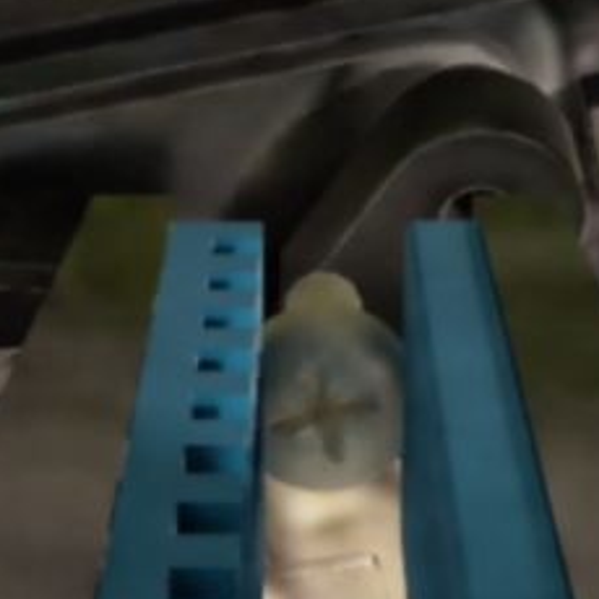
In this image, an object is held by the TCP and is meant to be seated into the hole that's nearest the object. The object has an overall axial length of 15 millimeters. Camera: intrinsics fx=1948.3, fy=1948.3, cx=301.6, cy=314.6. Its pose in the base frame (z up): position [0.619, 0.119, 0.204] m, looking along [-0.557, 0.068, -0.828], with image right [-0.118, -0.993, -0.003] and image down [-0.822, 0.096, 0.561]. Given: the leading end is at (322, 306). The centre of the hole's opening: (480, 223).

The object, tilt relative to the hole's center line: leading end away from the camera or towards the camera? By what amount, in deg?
Away, 16°

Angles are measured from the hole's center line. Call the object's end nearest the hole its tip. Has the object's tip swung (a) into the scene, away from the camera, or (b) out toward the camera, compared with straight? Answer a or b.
a

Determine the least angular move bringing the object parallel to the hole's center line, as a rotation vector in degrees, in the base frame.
[-2, -16, 0]

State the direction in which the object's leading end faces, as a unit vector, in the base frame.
[-0.27, 0.03, -0.96]

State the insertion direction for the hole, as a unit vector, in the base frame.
[0.00, 0.00, -1.00]

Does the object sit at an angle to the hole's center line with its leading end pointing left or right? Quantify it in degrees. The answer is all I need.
Left, 1°

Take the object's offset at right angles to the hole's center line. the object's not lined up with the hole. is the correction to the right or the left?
to the right

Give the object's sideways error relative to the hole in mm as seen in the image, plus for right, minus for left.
-8.6 mm

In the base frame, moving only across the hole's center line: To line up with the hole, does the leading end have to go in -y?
Yes
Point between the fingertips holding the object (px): (323, 379)
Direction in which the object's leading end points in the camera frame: [0.01, -0.32, 0.95]
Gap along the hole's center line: 7.9 mm
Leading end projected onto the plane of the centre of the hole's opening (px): (322, 225)
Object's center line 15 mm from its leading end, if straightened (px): (325, 491)
